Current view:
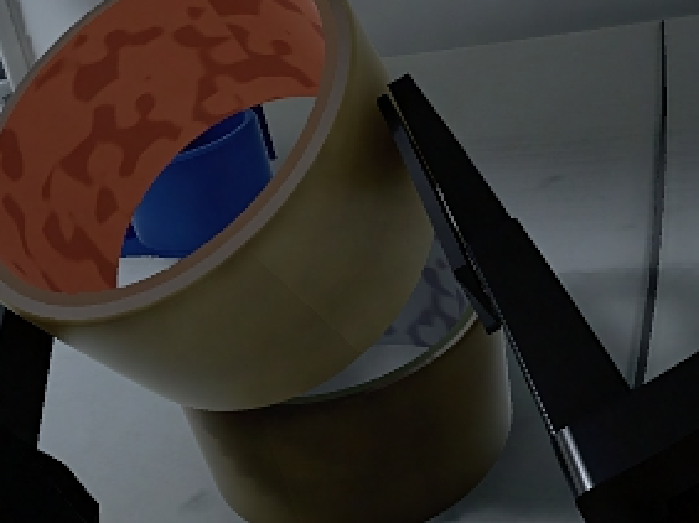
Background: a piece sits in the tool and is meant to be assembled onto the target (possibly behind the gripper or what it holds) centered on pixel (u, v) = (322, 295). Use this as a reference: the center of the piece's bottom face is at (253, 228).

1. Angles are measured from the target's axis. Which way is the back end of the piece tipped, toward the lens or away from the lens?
Toward the lens
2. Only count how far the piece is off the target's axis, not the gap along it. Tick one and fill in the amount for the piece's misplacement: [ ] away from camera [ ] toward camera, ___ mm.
Toward camera, 3.9 mm
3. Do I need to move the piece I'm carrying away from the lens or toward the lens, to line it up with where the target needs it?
I need to move it away from the lens.
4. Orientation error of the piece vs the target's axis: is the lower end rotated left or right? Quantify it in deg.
right, 17 deg
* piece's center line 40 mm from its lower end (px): (155, 128)
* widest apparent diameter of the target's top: 345 px
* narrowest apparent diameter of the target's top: 182 px
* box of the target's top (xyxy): [159, 211, 495, 412]
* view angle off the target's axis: 58 deg
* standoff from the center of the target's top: 25.0 mm
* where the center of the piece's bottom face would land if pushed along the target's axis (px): (280, 316)
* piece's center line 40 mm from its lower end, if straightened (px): (203, 63)
